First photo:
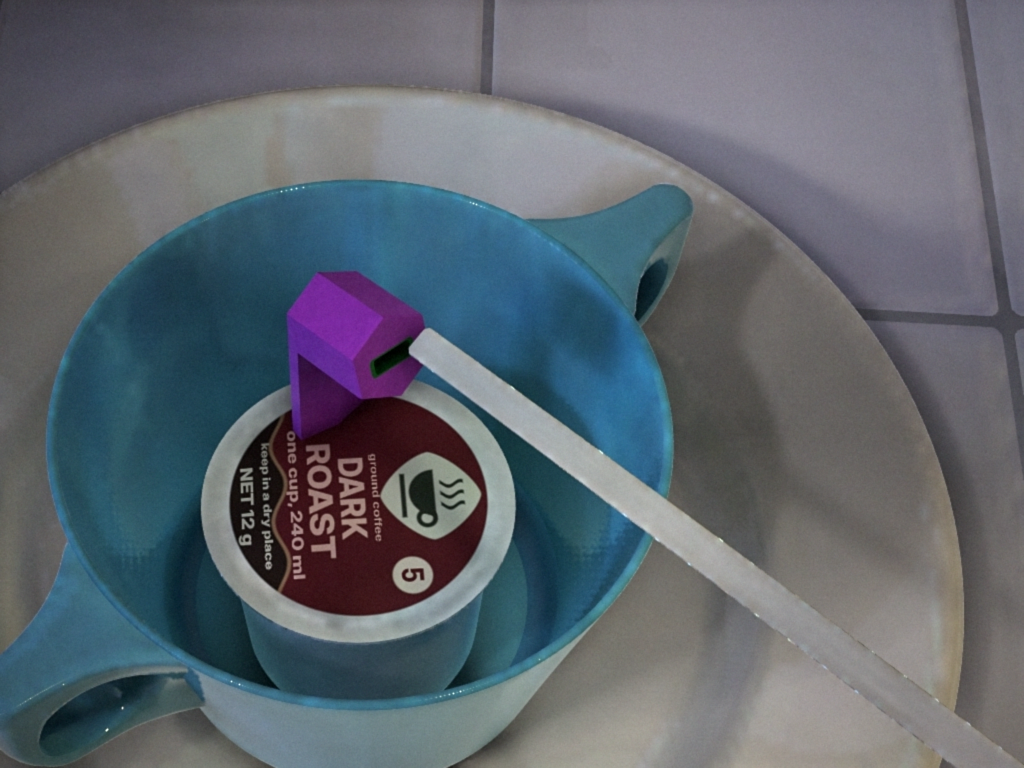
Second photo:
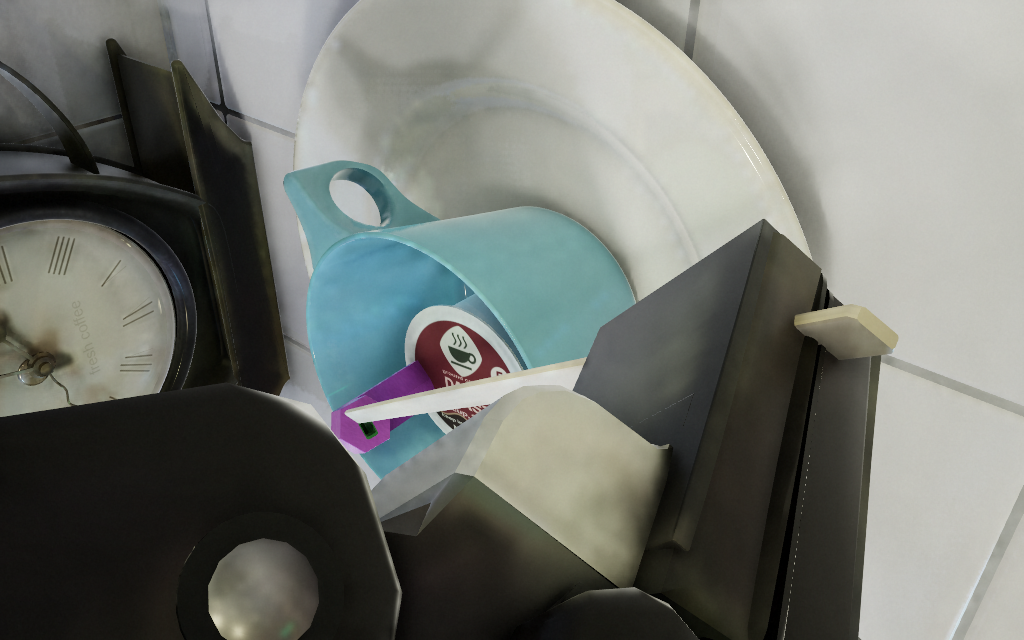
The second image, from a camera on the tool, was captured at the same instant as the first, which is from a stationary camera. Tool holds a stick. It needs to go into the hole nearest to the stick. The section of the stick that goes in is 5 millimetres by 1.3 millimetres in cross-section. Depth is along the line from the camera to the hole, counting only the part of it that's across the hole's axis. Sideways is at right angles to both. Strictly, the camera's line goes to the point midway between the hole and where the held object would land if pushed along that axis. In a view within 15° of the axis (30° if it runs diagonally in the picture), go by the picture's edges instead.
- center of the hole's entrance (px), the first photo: [392, 357]
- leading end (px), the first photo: [418, 340]
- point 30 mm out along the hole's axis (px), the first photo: [525, 450]
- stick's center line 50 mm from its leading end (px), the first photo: [648, 514]
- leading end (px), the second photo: [352, 416]
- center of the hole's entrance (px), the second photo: [365, 423]
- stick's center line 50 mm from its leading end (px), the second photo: [403, 408]
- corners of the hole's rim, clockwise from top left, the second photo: [355, 415], [364, 410], [376, 431], [367, 437]
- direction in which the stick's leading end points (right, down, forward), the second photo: [-0.38, 0.14, 0.92]
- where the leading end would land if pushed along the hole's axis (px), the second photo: [351, 417]
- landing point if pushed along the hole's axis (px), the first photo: [407, 332]
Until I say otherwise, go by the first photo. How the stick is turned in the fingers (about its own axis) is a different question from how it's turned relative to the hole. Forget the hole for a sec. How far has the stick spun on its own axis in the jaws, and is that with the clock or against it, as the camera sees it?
4.6 degrees against the clock
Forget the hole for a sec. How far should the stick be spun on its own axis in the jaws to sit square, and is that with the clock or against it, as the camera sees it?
4.6 degrees with the clock
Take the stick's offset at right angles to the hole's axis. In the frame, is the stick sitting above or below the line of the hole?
Above
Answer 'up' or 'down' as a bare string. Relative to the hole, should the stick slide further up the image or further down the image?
down
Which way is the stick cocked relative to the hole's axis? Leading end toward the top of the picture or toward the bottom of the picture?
up
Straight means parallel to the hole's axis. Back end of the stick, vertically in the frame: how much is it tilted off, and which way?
2.1°, down
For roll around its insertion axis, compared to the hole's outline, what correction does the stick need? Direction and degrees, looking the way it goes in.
Clockwise 26.9°
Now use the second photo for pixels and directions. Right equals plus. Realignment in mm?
3.9 mm
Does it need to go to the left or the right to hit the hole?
right
